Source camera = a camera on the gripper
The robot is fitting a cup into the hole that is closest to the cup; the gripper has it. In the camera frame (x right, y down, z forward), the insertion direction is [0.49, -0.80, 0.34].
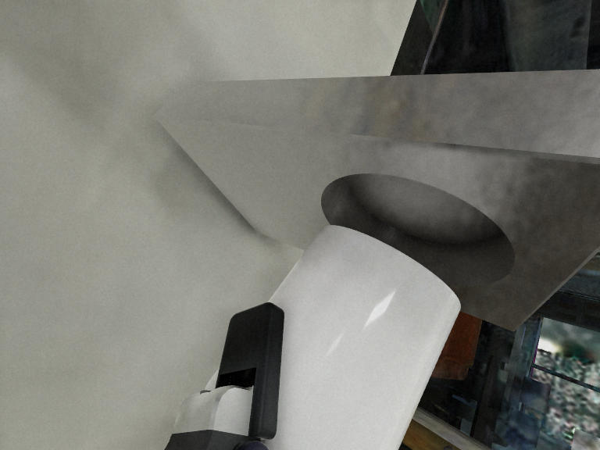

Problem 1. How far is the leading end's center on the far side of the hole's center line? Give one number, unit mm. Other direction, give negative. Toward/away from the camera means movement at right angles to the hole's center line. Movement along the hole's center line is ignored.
20.6

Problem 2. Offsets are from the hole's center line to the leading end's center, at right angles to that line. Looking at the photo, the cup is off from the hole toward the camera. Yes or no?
No

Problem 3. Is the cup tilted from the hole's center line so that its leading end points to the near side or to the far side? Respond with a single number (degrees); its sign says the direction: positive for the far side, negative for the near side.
-7

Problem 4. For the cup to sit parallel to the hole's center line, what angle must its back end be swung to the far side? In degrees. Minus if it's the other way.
-7

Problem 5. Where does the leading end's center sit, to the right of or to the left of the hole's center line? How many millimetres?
1.5 mm left

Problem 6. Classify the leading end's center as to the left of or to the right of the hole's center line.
left

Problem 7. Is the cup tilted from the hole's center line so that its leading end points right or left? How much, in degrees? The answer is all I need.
6° right

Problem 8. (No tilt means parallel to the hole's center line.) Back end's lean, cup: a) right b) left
b

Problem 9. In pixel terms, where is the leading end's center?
(383, 267)

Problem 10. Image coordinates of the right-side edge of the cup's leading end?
(457, 309)

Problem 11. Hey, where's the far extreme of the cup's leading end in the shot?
(378, 280)

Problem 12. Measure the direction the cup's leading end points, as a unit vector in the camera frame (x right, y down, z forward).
[0.56, -0.80, 0.20]

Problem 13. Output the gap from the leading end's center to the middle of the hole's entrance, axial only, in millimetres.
6.6

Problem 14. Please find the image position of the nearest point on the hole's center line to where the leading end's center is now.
(395, 251)

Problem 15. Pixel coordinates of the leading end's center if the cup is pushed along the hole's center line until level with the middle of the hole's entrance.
(389, 254)
